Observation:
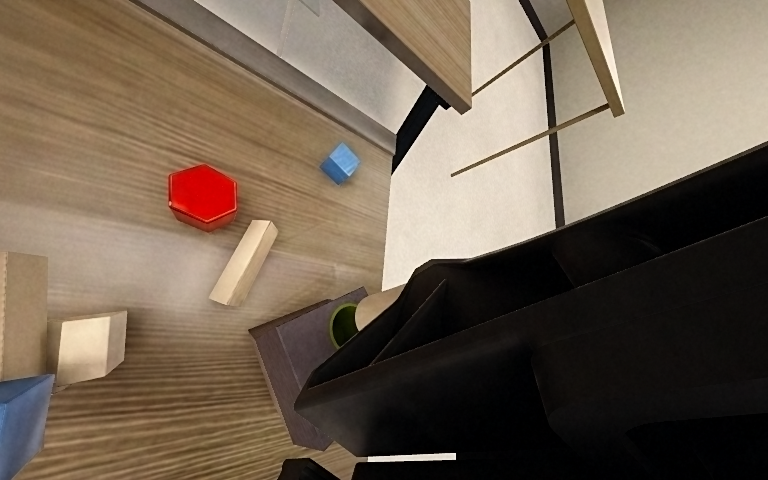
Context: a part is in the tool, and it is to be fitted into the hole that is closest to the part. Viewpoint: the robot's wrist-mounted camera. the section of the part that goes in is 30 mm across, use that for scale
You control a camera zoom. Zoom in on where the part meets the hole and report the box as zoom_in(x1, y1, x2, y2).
zoom_in(310, 270, 420, 380)
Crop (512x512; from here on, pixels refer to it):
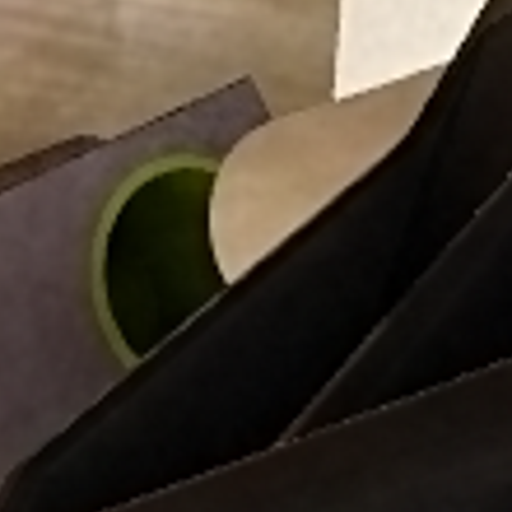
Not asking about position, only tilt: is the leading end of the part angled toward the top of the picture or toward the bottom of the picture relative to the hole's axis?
up
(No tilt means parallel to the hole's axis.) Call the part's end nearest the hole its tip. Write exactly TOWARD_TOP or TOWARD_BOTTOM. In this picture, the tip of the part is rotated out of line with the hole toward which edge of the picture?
TOWARD_TOP
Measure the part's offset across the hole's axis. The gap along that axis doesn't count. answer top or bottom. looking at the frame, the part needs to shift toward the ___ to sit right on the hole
bottom
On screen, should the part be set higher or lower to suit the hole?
lower
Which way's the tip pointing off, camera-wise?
Away from the camera.
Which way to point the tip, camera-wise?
Toward the camera.
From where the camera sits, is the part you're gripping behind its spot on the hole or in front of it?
Behind
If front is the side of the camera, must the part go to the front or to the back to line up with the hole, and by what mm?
To the front, 4 mm.
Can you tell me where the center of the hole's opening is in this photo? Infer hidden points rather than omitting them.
[197, 271]
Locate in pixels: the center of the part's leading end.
[296, 218]
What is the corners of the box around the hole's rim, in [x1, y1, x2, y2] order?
[104, 168, 280, 385]
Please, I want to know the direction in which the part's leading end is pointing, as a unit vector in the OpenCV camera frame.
[-0.55, 0.36, 0.75]
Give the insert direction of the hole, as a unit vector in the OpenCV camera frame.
[-0.64, 0.46, 0.61]
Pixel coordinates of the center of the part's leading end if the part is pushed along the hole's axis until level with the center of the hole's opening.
[212, 253]
